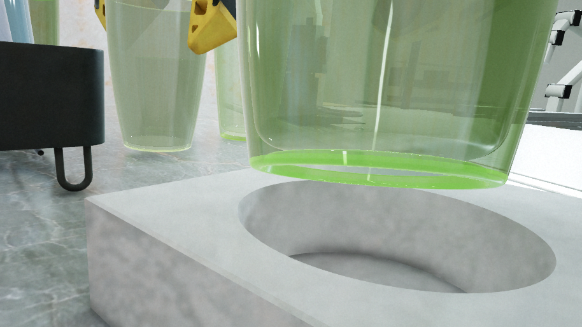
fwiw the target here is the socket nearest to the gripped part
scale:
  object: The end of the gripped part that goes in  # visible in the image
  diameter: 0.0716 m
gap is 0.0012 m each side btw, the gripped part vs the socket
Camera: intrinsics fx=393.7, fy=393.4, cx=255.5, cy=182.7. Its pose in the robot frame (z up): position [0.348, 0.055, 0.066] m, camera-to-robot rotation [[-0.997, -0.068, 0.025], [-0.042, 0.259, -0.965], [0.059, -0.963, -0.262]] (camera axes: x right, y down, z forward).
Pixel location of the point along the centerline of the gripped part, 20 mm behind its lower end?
(372, 103)
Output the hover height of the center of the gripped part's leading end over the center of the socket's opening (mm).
9.1
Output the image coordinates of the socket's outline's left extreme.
(245, 195)
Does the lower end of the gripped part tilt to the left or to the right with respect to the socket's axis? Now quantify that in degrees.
4° right
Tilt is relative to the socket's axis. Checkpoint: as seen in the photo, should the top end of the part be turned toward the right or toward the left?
right
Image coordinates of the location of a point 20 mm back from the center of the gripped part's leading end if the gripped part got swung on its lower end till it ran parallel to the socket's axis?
(377, 100)
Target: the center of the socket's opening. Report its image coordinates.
(380, 216)
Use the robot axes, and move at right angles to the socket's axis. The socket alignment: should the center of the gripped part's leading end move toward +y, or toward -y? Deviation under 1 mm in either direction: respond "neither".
+y
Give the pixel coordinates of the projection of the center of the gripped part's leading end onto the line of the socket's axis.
(385, 182)
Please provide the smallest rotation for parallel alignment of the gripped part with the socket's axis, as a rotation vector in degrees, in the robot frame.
[-18, 1, 0]
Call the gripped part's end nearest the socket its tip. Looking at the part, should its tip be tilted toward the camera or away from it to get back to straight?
away
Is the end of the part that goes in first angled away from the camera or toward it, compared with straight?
toward
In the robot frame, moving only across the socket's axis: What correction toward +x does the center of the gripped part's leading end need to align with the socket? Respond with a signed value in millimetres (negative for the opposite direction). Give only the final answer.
-4.1
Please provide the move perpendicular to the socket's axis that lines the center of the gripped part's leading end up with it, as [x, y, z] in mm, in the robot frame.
[-4.1, 2.6, 0.0]
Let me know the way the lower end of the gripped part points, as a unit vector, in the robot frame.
[0.02, 0.30, -0.95]
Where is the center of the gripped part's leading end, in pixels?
(366, 179)
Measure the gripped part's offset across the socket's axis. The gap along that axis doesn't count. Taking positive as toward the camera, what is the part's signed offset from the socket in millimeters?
-1.4 mm
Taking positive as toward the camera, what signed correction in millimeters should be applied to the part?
+1.4 mm
